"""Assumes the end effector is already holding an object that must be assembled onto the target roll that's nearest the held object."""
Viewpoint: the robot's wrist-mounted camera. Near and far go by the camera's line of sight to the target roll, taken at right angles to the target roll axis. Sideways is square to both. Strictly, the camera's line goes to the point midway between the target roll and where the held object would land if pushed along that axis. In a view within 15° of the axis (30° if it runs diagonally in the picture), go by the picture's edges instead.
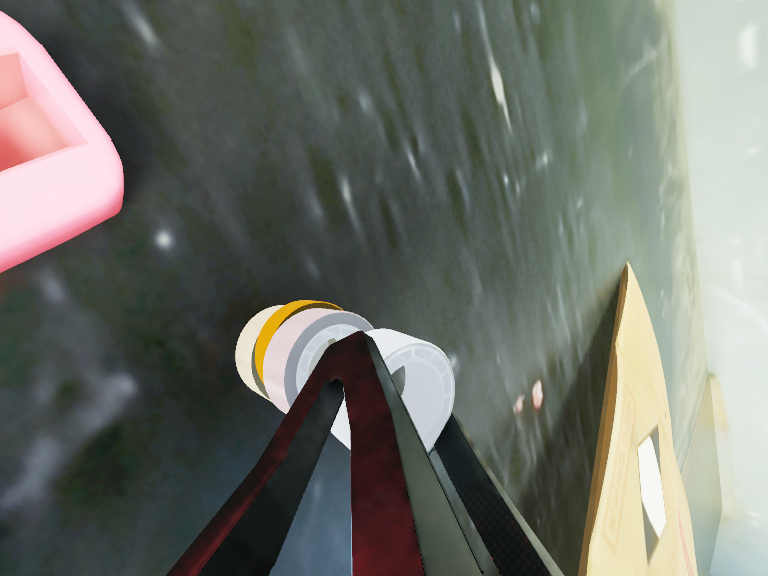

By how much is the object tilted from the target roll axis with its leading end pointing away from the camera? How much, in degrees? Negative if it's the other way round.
+1
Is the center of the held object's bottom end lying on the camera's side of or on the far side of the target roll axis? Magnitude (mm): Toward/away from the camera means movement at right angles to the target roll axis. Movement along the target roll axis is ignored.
camera's side, 3.3 mm
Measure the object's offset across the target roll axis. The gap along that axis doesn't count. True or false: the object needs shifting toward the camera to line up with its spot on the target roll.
False
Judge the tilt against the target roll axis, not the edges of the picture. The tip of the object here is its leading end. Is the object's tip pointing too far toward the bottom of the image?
No
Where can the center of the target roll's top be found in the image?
(338, 370)
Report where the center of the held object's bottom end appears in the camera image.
(374, 386)
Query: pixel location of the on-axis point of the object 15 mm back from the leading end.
(405, 404)
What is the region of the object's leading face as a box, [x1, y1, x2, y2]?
[321, 328, 418, 444]
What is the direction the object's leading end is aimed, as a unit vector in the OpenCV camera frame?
[-0.60, -0.12, 0.79]
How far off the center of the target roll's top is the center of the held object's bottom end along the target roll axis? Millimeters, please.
25.1 mm
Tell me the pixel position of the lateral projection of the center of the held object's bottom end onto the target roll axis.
(382, 386)
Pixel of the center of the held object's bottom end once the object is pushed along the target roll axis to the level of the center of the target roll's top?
(330, 370)
